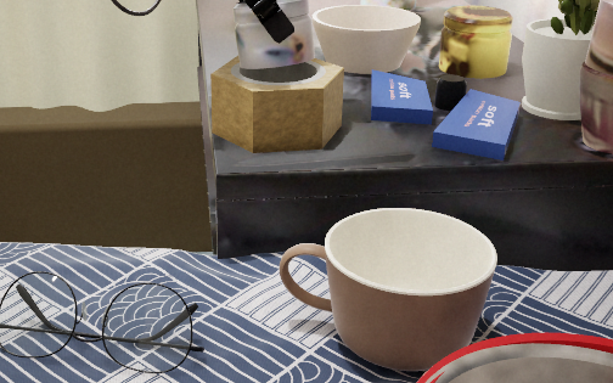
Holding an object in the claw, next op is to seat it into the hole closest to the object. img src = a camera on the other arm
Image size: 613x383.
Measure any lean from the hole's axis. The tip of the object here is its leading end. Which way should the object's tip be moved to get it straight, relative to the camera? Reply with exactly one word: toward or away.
away
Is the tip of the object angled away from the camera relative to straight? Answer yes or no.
no
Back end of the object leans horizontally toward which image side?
Left
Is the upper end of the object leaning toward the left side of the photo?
Yes
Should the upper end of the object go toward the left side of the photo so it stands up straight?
No
